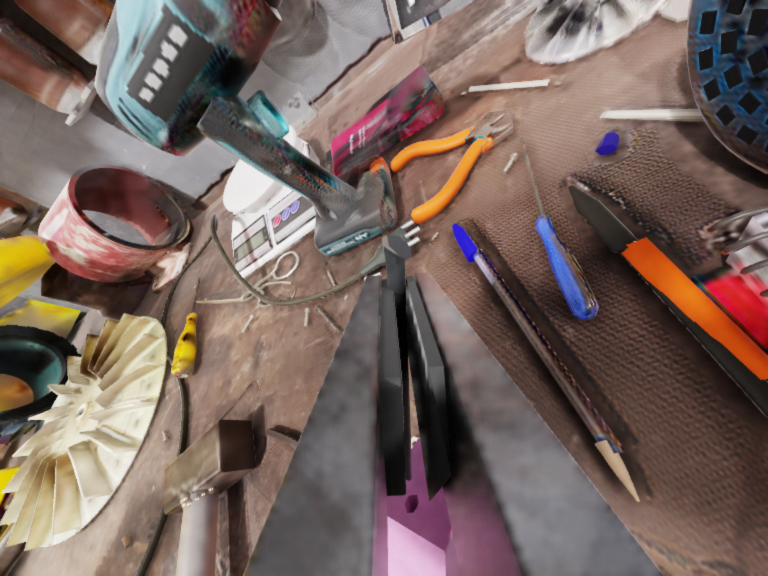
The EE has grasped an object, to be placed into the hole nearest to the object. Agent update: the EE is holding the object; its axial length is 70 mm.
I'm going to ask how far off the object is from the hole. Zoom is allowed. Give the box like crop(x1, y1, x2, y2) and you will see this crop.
crop(320, 386, 510, 576)
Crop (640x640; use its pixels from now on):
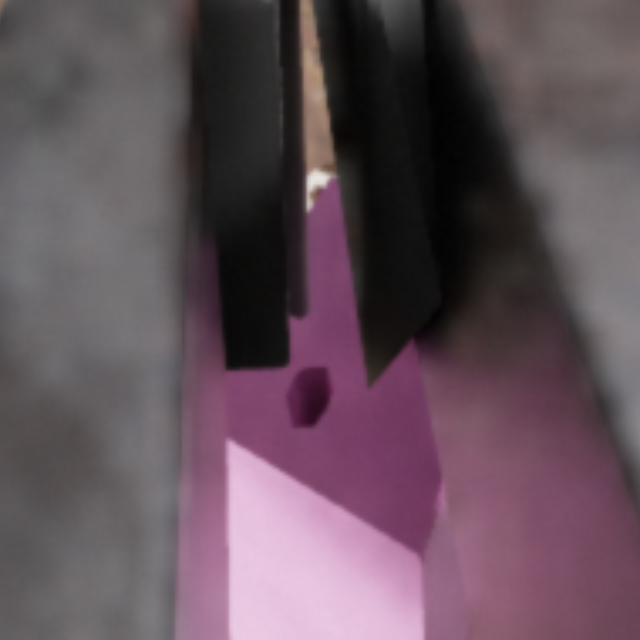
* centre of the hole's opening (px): (308, 395)
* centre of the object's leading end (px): (303, 314)
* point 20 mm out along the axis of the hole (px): (297, 205)
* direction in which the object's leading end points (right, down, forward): [0.08, 0.97, 0.23]
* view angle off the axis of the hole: 39°
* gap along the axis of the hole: 10 mm
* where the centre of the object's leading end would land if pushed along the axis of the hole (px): (309, 413)
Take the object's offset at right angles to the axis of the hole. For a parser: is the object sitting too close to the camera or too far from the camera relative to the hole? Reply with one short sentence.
It is too close to the camera.
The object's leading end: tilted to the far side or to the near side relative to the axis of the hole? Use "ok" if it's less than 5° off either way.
ok
